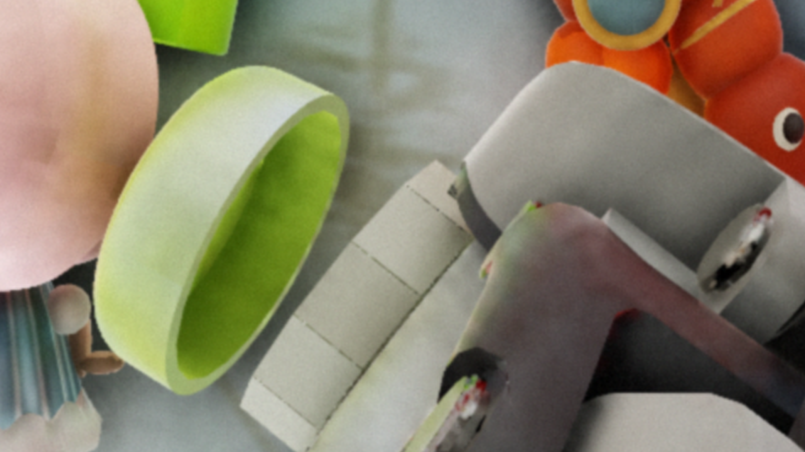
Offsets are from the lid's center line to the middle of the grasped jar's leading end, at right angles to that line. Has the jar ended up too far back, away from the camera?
No
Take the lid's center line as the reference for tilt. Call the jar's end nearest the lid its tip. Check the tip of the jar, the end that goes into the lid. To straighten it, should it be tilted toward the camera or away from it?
Away from it
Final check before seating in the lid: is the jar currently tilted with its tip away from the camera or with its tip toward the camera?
It is tilted with its tip 5.8° toward the camera.
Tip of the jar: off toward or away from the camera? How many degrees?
Toward, 5.8°
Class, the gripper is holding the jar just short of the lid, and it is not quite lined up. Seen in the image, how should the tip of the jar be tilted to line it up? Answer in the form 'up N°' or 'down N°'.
down 10.3°
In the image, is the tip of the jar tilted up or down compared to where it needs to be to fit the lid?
up
